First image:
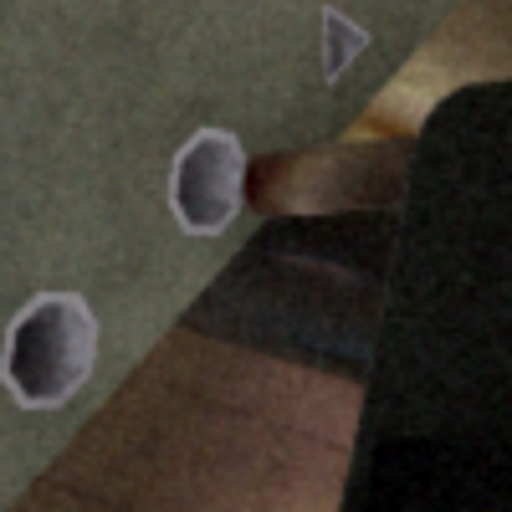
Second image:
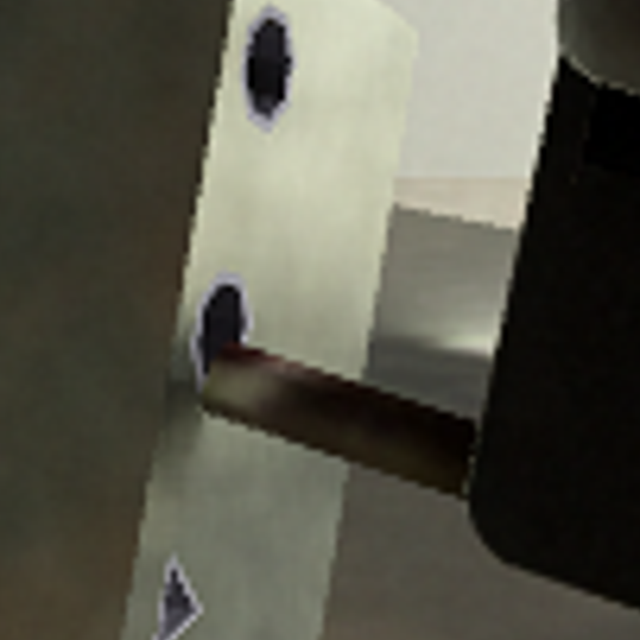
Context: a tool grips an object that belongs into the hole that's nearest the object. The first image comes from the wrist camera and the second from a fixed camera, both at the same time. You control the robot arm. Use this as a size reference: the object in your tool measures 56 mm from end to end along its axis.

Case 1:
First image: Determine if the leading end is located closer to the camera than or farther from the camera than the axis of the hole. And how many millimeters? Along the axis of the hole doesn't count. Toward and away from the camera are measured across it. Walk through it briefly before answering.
The first image: leading end at (263,184), hole at (209,182)
The second image: leading end at (221,377), hole at (222,333)
Let g be the gap along the axis, d the offset away from the first image's camera, and s the offset downward in the first image
s ≈ -0.4 mm
In the first image it looks 3.4 mm out along the axis: 0.72 g + 0.69 d = 3.4
In the second image it looks 0.2 mm out along the axis: 0.9 g - 0.35 d - 0.26 s = 0.2
Solving: g = 1.4 mm, d = 3.4 mm
=> Farther, 3.4 mm
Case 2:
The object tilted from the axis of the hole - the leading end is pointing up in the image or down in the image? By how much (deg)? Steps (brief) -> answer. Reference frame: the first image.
Leading end at (263,184)
10 mm back along its center line: (392,172)
If it were straight, that would be at (384,202)
The difference has a component of 31.3 px up in the image
At about 16.18 px/mm, that's 31.3 / 16.18 = 1.9 mm
Its tail end leans asin(1.9 / 10) = 11° that way, so its leading end points down in the image
=> Down, 11 degrees
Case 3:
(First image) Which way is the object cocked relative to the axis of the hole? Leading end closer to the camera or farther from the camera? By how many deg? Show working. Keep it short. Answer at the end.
If it were straight, the object would be seen about 48° from end-on
It's seen about 52° from end-on
Its tail end leans 52 - 48 = 4° farther from the camera, so its leading end points closer to the camera
=> Closer, 4 degrees
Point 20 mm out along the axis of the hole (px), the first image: (463,222)
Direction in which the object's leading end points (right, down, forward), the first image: [-0.89, 0.09, 0.45]
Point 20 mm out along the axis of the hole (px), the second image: (566,372)
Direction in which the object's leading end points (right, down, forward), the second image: [-0.93, -0.29, 0.24]
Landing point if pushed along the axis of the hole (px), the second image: (197,375)
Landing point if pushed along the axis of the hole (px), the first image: (246,181)
